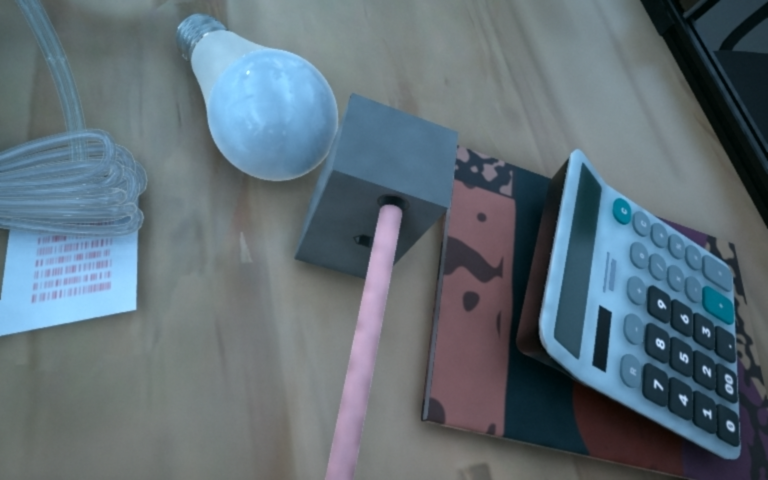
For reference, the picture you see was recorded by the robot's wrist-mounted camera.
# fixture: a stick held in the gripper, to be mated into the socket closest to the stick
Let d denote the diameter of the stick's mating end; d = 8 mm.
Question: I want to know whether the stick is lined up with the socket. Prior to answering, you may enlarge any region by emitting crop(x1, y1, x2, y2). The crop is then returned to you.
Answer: crop(330, 190, 440, 300)
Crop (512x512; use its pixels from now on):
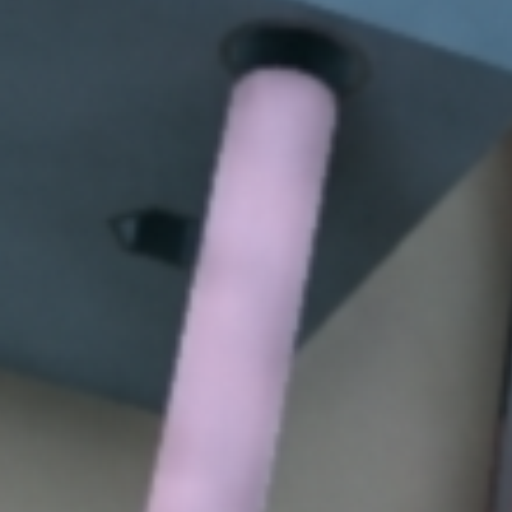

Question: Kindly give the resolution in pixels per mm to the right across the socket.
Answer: 12.9

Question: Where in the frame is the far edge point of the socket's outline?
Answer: x=288, y=94

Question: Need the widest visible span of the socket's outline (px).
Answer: 124

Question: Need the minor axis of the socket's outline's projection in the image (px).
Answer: 67

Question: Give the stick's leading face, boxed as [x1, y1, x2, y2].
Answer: [239, 61, 337, 101]

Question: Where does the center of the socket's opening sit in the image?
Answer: x=294, y=62

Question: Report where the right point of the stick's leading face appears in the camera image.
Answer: x=338, y=91

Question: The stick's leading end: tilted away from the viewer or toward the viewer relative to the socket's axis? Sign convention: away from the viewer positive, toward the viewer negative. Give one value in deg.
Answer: -11

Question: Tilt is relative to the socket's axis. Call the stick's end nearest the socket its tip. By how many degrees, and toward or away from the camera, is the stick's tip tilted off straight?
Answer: 11 degrees, toward the camera.

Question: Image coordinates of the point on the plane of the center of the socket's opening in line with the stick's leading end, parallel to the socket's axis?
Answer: x=291, y=64

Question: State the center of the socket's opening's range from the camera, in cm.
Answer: 16.9 cm

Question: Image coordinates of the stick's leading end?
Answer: x=288, y=81

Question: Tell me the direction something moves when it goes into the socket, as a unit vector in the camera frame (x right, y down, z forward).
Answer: [0.16, -0.87, 0.47]

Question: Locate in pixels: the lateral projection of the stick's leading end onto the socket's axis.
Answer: x=291, y=79

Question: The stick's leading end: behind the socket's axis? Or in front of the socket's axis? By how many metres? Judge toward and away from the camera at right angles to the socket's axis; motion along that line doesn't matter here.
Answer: 0.0004 m behind

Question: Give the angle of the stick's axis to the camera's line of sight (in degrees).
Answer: 69

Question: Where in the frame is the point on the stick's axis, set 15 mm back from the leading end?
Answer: x=252, y=265

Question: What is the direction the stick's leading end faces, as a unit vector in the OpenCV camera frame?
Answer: [0.18, -0.94, 0.29]
